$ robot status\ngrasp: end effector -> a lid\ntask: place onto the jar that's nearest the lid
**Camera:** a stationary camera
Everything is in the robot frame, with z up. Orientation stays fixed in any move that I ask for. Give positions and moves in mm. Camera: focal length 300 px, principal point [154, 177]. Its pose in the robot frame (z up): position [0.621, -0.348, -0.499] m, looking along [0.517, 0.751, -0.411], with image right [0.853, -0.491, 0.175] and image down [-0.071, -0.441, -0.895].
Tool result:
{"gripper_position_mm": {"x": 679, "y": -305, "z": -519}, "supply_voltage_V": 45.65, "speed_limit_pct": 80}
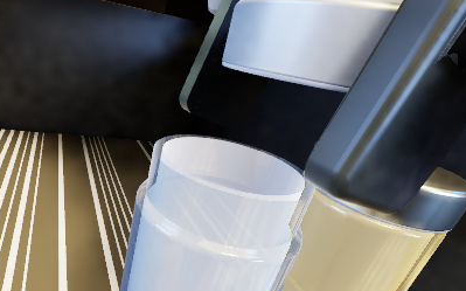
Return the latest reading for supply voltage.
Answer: 45.65 V

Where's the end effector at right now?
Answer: {"x": 679, "y": -305, "z": -519}
